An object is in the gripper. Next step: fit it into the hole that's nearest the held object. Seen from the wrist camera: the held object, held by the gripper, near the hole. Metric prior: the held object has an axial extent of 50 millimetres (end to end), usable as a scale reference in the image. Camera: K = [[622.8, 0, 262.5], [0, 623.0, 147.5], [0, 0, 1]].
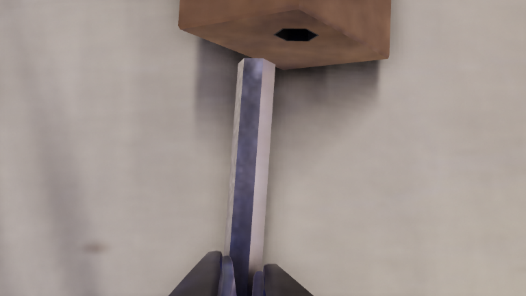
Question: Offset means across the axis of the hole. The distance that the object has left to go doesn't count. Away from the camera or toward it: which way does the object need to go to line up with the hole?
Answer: away
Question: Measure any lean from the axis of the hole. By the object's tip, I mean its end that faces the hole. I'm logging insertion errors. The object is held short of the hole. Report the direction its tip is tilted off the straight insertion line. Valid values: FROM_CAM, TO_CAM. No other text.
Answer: FROM_CAM
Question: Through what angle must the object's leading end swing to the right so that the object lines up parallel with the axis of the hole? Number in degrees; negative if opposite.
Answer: -1
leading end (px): [256, 63]
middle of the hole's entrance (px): [296, 35]
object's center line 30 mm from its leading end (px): [241, 273]
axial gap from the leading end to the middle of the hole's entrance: 6 mm
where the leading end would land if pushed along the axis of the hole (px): [258, 26]
